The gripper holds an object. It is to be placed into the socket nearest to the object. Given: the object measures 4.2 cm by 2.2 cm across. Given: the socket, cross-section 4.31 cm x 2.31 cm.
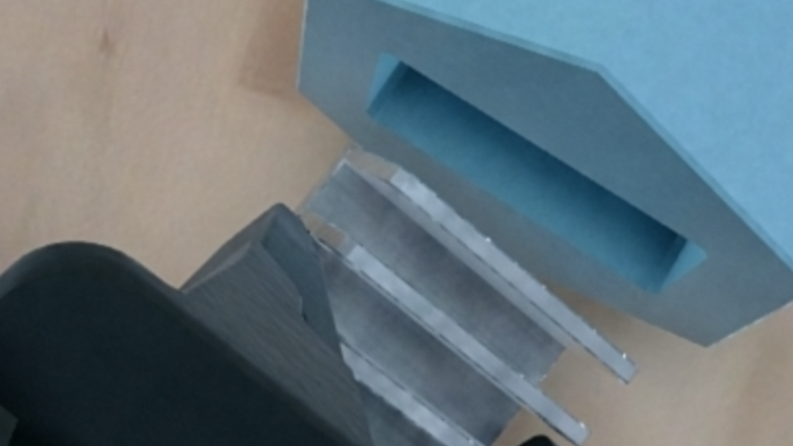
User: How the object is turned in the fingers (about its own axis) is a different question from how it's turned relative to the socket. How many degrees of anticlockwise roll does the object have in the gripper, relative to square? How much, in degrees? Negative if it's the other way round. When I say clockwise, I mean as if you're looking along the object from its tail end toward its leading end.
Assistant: -0.7
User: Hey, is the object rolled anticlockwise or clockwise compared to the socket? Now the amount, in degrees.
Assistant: 26.4° clockwise
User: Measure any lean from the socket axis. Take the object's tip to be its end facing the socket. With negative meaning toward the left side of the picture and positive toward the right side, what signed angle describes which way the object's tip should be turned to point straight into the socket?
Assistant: -5.8°
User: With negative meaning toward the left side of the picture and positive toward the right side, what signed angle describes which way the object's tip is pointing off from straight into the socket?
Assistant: +5.8°
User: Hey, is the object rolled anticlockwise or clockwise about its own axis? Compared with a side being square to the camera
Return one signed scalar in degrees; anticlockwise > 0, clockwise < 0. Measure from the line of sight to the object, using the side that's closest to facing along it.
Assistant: -26.5
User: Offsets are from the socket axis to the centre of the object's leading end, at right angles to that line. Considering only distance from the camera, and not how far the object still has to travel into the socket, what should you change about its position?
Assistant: Move it closer to the camera
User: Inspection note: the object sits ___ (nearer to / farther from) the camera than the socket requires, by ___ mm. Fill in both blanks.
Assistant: Farther from, 13 mm
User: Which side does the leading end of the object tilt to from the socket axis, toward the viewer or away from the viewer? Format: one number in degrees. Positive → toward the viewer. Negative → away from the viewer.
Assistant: 11.3
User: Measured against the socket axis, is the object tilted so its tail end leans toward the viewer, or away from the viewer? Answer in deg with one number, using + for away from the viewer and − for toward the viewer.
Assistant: 11.3
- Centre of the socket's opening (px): [525, 179]
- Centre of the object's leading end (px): [493, 254]
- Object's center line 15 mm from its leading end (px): [419, 349]
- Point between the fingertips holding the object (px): [408, 340]
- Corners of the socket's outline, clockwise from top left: [381, 48], [711, 254], [654, 296], [364, 114]
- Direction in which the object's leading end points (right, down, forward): [0.62, -0.78, 0.10]
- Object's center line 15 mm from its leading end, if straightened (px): [431, 354]
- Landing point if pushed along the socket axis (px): [518, 213]
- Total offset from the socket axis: 13 mm
